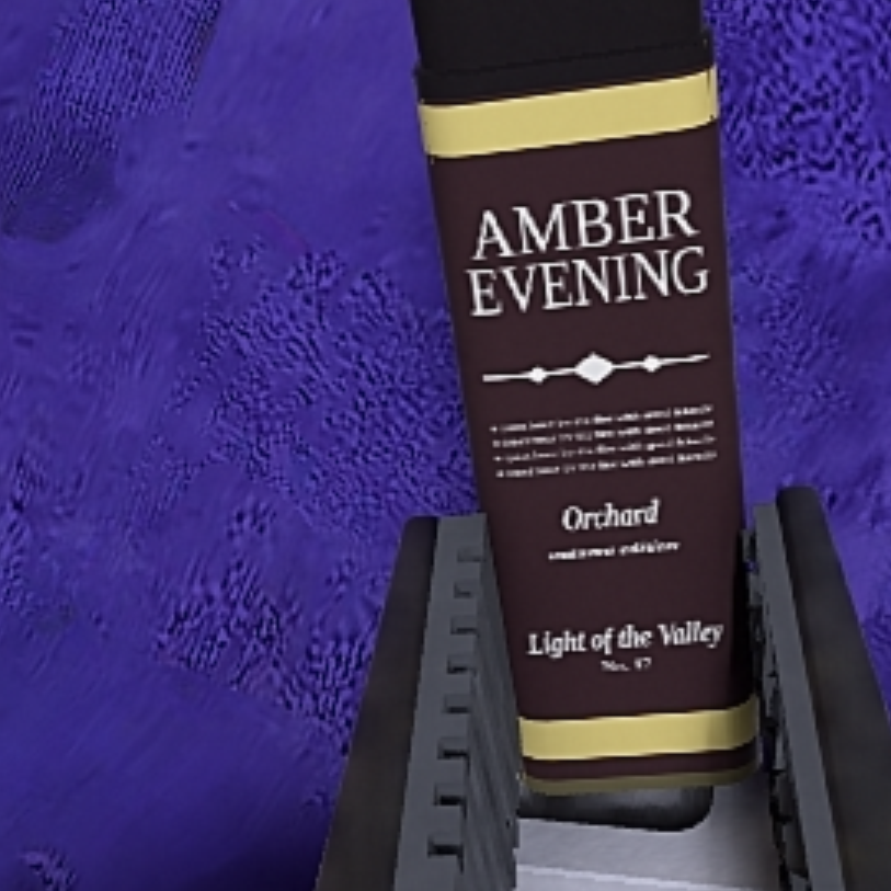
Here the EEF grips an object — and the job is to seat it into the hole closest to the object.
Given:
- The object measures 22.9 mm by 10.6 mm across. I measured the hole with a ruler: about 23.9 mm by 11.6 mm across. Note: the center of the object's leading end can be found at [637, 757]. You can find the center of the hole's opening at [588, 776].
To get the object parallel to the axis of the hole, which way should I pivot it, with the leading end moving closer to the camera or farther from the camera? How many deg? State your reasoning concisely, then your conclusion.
Leading end at [637, 757]
50 mm back along its center line: [584, 270]
If it were straight, that would be at [595, 300]
The difference has a component of 34.2 px farther from the camera
At about 5.85 px/mm, that's 34.2 / 5.85 = 5.8 mm
Its tail end leans asin(5.8 / 50) = 7° that way, so its leading end points closer to the camera
Answer: farther, 7 deg
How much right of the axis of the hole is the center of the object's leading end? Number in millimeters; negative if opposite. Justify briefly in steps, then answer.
Leading end at [637, 757], hole at [588, 776]
Gap along the axis ≈ 2.1 mm
Pushed straight in, it lands at [639, 772]
Its miss has a component of 50.7 px right
Scale that way ≈ 10.4 px/mm
Offset = 50.7 / 10.4 = 4.9 mm
Answer: 4.9
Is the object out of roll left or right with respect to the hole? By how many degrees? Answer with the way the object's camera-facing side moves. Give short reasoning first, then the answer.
Across its leading end, its midline runs from [518, 764] to [759, 749]
Matched to the hole, that would run from [521, 750] to [760, 763]
So it's rolled about 10° right
Answer: right, 10 deg
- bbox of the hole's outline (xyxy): [464, 726, 714, 832]
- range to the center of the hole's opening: 14.3 cm
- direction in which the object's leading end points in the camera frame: [0.14, 0.91, 0.38]
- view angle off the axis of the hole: 43 deg
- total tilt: 7 deg
